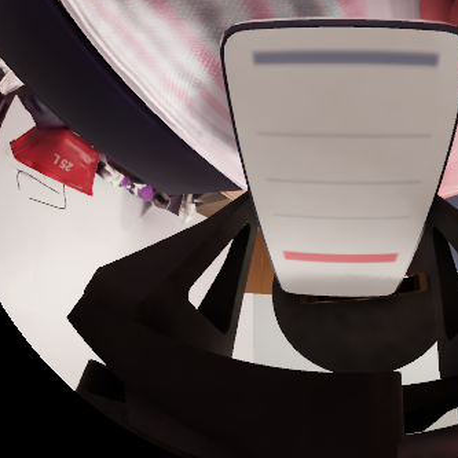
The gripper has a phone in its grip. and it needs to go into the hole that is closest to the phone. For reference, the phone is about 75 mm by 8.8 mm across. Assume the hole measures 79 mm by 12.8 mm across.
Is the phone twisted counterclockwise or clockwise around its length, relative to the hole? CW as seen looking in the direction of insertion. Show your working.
Across its leading end, its midline runs from x=287, y=287 to x=389, y=290
Matched to the hole, that would run from x=286, y=290 to x=389, y=287
So it's rolled about 4° clockwise
=> clockwise

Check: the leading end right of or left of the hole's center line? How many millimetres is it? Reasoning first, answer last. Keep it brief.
Leading end at x=338, y=291, hole at x=362, y=291
Gap along the axis ≈ 10.2 mm
Pushed straight in, it lands at x=340, y=291
Its miss has a component of 21.7 px left
Scale that way ≈ 1.45 px/mm
Offset = 21.7 / 1.45 = 15.0 mm
=> 15.0 mm left

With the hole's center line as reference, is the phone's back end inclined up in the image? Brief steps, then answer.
Leading end at x=338, y=291
50 mm back along its center line: x=340, y=254
If it were straight, that would be at x=322, y=292
The difference has a component of 37.7 px up in the image
At about 1.88 px/mm, that's 37.7 / 1.88 = 20.1 mm
Its back end leans asin(20.1 / 50) = 24° that way, so its leading end points down in the image
=> yes

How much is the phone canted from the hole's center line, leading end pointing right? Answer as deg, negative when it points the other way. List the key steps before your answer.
Leading end at x=338, y=291
50 mm back along its center line: x=340, y=254
If it were straight, that would be at x=322, y=292
The difference has a component of 16.4 px right
At about 1.99 px/mm, that's 16.4 / 1.99 = 8.2 mm
Its back end leans asin(8.2 / 50) = 9° that way, so its leading end points left
=> -9

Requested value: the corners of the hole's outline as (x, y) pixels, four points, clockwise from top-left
x=305, y=286, x=418, y=273, x=420, y=290, x=306, y=302

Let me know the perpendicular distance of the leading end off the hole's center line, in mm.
15.0
